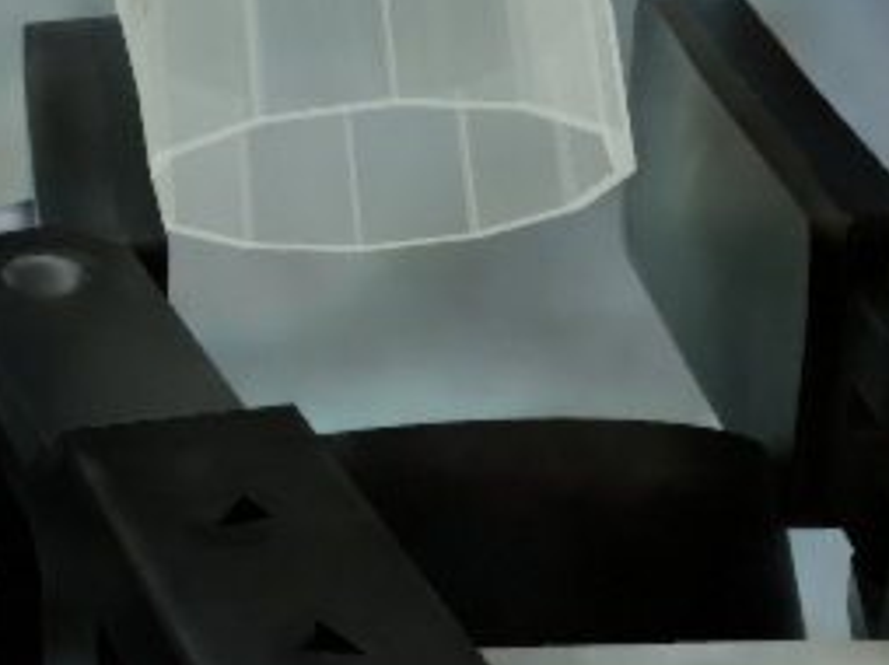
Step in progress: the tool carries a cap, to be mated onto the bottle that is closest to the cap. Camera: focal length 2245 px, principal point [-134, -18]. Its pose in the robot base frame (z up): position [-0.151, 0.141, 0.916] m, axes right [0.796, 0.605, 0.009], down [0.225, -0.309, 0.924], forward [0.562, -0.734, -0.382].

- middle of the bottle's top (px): [375, 183]
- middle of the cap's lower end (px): [443, 479]
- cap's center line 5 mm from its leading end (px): [452, 557]
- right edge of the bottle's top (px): [636, 163]
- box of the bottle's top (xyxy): [124, 101, 635, 250]
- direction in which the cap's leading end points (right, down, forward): [-0.02, -0.93, 0.38]
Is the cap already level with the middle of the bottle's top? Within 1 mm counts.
no
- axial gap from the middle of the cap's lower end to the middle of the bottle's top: 21 mm
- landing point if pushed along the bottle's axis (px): [410, 169]
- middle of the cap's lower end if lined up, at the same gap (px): [405, 488]
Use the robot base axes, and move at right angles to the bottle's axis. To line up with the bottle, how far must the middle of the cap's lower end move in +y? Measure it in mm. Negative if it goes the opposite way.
-4
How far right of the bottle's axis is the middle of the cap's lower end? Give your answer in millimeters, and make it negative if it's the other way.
3
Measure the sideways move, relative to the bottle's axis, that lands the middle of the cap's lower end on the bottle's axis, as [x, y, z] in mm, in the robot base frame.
[0.5, -3.7, 0.0]
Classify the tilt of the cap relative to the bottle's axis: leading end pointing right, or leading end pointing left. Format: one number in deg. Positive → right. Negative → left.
-1
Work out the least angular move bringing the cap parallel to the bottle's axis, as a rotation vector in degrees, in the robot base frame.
[0, -1, 0]
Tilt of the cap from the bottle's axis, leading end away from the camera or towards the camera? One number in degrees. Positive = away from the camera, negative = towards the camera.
0
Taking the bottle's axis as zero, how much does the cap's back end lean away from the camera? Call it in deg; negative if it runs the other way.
0
